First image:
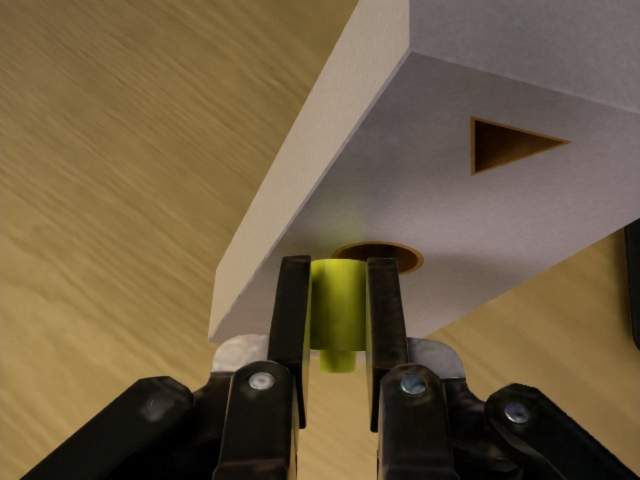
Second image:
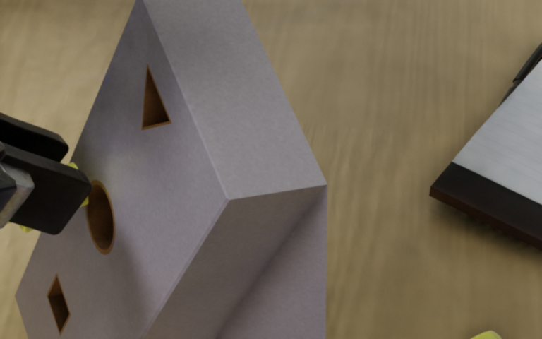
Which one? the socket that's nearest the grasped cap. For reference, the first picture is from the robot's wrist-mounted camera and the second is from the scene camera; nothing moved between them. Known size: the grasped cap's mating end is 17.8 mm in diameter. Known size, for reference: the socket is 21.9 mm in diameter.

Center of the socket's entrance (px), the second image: (100, 217)
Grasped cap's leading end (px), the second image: (79, 183)
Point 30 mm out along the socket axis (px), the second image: (11, 231)
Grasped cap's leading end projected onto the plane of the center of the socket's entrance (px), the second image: (91, 181)
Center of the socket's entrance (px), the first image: (377, 260)
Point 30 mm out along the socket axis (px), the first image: (375, 370)
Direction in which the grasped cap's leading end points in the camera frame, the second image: [0.87, -0.33, 0.36]
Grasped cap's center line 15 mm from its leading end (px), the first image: (338, 321)

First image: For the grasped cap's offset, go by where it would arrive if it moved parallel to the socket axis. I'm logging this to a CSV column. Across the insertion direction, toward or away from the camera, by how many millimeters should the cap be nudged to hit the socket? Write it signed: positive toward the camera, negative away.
-7.5

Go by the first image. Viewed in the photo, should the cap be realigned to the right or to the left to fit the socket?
Right

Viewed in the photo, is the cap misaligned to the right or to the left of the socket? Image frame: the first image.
Left
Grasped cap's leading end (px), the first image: (339, 263)

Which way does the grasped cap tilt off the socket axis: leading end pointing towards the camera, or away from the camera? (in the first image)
Towards

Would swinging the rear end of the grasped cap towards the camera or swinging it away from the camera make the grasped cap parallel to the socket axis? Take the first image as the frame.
Towards
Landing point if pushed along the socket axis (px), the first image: (340, 247)

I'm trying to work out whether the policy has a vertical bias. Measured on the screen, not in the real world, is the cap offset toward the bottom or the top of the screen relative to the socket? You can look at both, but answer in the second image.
Top

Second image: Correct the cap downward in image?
Yes
